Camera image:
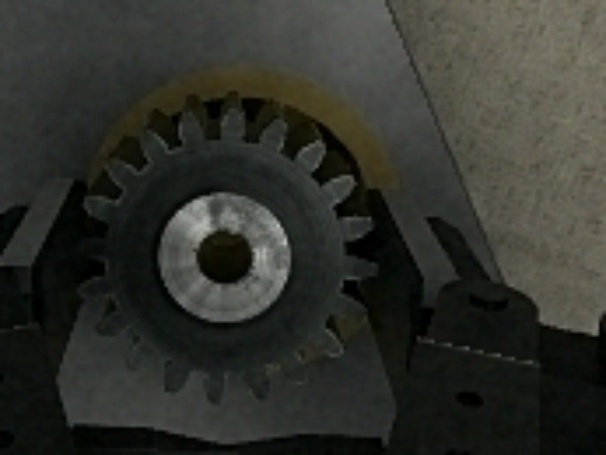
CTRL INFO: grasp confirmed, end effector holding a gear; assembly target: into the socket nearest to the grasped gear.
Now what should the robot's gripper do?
Tilt the gear's back end 5 degrees further from the camera, pivoting on its leading end. Shift the gear 3.1 mm to the right and 2.2 mm further from the camera. Then slide it straight in.
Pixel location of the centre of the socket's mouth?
(241, 224)
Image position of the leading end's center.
(224, 222)
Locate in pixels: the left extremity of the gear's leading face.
(92, 219)
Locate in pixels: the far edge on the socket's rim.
(239, 347)
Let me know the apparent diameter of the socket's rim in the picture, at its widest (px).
262
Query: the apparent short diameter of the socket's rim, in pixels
247
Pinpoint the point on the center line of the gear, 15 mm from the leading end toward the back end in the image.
(224, 248)
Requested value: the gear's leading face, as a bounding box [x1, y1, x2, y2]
[94, 91, 358, 350]
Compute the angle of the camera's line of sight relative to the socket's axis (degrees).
22
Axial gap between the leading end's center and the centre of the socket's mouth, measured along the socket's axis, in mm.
4.5 mm
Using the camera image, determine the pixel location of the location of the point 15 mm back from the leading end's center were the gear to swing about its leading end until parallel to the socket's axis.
(223, 255)
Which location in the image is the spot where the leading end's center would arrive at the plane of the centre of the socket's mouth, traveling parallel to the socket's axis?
(225, 213)
